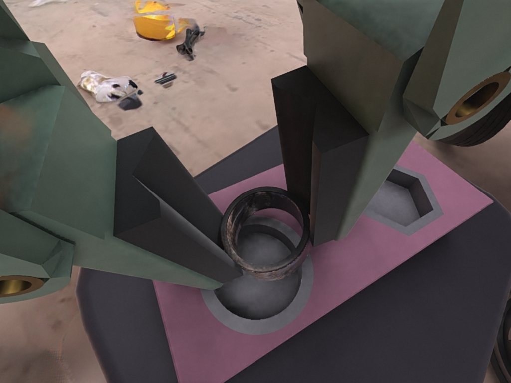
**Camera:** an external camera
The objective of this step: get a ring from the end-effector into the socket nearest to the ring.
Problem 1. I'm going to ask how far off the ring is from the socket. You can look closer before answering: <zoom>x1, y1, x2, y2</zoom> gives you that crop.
<zoom>160, 140, 380, 360</zoom>
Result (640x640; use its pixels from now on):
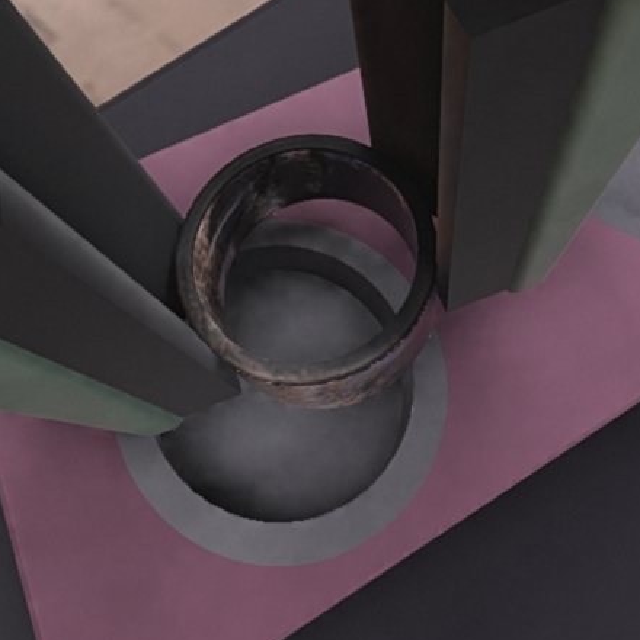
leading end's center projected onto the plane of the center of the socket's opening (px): x=318, y=297
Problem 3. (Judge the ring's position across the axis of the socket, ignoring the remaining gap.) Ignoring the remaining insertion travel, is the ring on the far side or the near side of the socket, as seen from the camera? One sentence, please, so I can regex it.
It is on the far side.
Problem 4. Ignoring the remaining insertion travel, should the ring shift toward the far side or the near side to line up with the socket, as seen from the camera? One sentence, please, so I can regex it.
It should shift toward the near side.
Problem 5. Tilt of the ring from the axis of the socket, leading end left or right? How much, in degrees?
right, 11°
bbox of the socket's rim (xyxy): [144, 245, 413, 522]
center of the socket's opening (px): x=279, y=367
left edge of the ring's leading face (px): x=210, y=283
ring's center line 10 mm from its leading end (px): x=307, y=259
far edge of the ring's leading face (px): x=325, y=184
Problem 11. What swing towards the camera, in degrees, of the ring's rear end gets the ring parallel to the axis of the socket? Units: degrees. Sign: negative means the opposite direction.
-4
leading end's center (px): x=319, y=287
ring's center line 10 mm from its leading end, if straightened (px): x=324, y=254
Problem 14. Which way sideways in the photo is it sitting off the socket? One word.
right
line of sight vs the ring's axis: 20°
